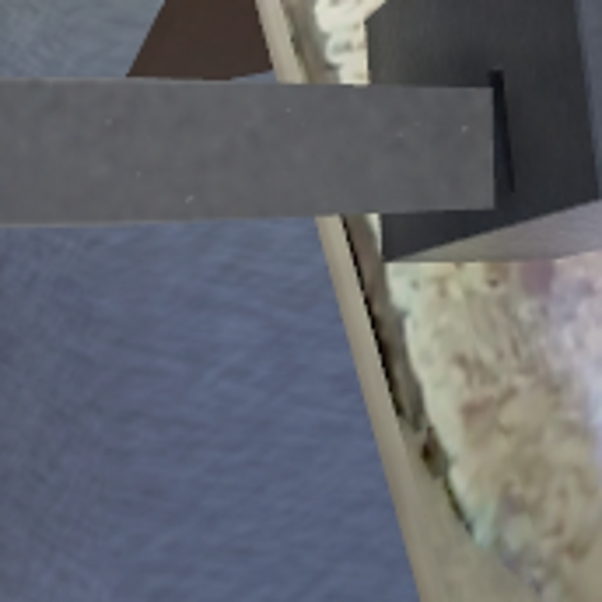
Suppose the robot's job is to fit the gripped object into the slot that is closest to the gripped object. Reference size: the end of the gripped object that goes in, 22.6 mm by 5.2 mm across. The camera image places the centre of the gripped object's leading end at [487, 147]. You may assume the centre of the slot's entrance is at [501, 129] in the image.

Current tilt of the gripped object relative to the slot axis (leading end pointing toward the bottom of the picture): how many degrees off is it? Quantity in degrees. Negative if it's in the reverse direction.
0
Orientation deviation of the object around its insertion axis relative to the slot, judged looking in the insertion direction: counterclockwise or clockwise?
clockwise
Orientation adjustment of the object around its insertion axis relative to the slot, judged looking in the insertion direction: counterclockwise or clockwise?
counterclockwise
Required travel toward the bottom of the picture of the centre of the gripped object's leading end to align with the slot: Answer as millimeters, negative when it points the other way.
-3
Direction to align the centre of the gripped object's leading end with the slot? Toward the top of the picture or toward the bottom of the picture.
Up
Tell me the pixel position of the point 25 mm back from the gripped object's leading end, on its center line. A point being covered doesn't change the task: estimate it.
[356, 149]
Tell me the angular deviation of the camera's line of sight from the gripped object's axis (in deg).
66
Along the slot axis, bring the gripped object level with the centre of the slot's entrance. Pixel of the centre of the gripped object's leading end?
[503, 147]
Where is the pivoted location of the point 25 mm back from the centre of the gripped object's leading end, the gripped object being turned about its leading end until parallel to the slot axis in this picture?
[356, 148]
